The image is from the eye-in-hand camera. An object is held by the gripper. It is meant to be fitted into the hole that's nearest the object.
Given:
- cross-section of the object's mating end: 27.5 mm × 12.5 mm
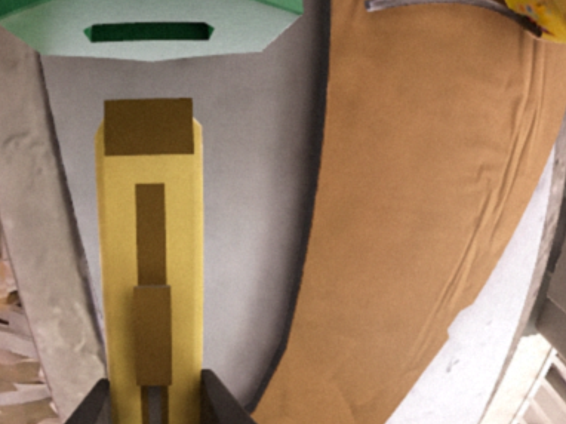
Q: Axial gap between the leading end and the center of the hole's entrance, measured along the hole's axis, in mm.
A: 19.9 mm

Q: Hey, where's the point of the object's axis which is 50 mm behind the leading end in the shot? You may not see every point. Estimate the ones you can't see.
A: x=152, y=295

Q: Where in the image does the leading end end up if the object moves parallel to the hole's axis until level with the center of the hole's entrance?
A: x=147, y=33

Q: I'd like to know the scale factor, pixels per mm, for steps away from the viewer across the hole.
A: 1.0

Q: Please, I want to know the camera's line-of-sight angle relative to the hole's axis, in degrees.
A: 74.1°

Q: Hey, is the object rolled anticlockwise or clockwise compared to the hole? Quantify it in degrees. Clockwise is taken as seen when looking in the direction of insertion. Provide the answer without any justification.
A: clockwise, 1.0°

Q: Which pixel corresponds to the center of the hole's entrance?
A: x=148, y=32

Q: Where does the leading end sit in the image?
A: x=148, y=105

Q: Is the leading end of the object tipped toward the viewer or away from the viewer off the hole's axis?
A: away

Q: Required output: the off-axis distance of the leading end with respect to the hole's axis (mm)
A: 1.6 mm
